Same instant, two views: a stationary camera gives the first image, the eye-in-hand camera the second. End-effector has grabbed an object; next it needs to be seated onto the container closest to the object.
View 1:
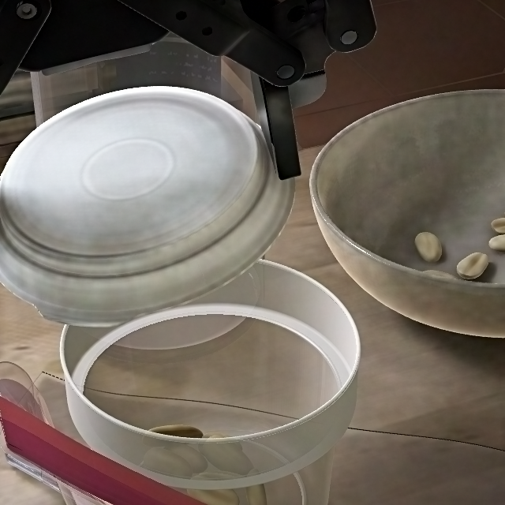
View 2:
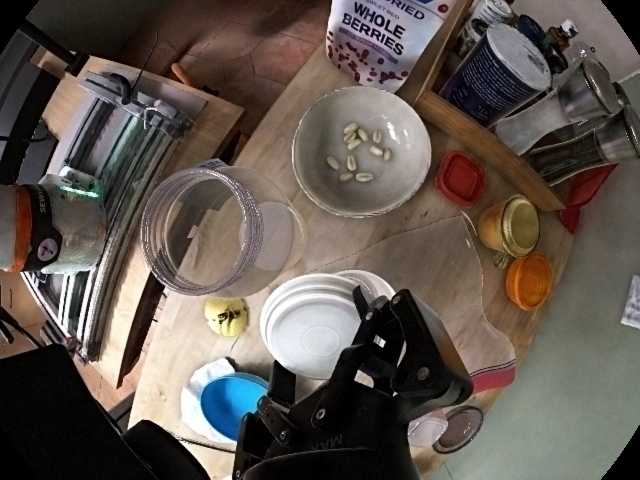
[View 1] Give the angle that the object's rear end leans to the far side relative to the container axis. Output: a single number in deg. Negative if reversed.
-9
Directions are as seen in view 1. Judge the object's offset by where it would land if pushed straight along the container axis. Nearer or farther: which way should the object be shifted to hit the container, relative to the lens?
Nearer
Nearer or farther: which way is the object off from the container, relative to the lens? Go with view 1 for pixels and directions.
Farther
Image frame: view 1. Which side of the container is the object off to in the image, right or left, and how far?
Left, 21 mm
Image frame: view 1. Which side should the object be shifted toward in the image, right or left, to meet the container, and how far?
Right, 21 mm
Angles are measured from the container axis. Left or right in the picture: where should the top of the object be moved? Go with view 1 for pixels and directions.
Right
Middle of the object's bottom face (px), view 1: [136, 208]
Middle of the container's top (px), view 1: [209, 339]
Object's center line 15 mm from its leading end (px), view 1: [126, 170]
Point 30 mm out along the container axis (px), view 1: [208, 258]
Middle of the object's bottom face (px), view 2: [322, 332]
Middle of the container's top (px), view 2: [353, 319]
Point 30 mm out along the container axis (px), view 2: [357, 330]
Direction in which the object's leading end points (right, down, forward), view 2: [0.04, -0.21, 0.98]
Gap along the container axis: 36 mm
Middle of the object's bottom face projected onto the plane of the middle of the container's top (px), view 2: [322, 318]
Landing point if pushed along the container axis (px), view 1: [141, 304]
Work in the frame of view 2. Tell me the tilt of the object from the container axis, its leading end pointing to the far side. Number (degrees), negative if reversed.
-12
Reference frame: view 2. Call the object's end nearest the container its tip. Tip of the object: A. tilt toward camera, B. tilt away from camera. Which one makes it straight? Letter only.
B
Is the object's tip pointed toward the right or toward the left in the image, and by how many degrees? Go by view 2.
Toward the right, 4°
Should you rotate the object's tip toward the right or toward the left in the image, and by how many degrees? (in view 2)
Toward the left, 4°
